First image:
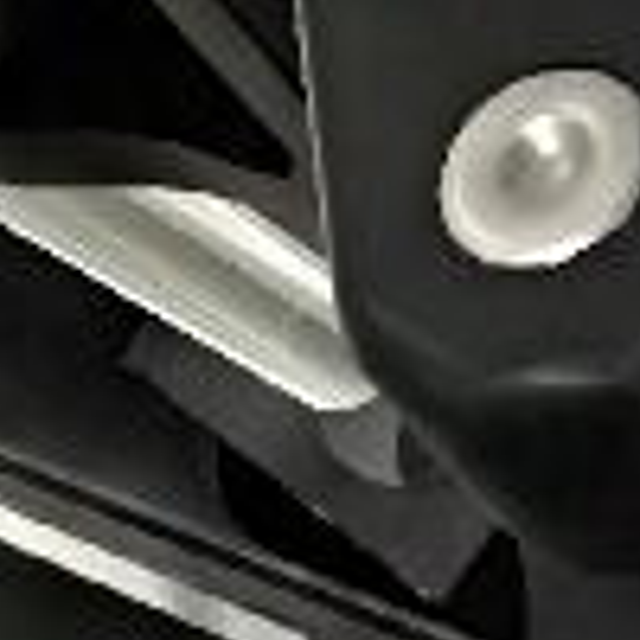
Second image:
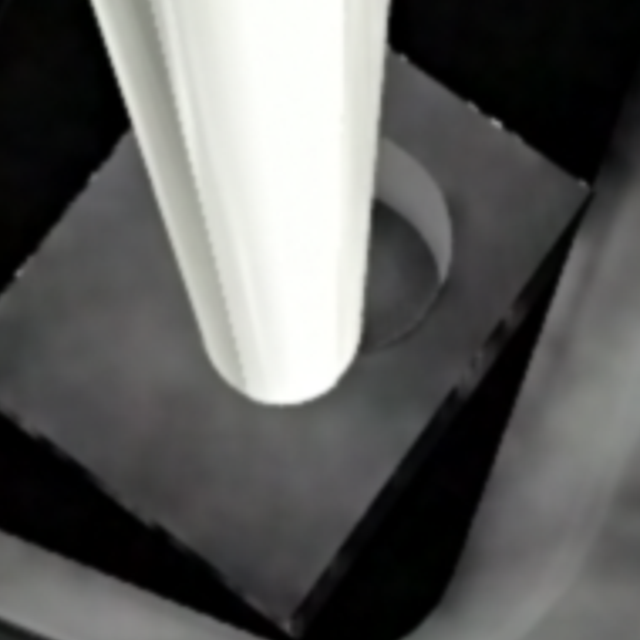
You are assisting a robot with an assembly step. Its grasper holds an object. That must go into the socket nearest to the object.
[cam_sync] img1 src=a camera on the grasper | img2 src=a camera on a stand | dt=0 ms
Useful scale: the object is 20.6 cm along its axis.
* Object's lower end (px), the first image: [339, 346]
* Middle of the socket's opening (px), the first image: [403, 394]
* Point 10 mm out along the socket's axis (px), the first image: [362, 367]
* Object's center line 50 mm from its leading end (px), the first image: [108, 199]
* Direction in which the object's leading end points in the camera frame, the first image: [0.41, 0.35, 0.84]
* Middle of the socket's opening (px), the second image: [342, 239]
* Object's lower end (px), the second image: [281, 322]
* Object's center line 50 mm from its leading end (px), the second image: [260, 135]
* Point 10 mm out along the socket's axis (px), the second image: [341, 207]
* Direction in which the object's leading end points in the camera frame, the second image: [-0.01, 0.34, 0.94]
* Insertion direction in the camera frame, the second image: [0.01, 0.33, 0.94]
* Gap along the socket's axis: 0.1 mm
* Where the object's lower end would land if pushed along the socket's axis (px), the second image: [282, 322]
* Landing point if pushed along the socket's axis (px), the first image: [339, 347]
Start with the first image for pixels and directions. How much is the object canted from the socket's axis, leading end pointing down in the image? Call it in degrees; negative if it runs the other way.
-1
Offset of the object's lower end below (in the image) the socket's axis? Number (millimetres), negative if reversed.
-4.2
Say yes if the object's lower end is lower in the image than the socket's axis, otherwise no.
No
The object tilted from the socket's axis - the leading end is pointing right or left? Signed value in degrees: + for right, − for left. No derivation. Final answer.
0
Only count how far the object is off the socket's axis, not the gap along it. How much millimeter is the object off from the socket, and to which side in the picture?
5.0 mm to the left
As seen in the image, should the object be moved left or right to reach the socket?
Right
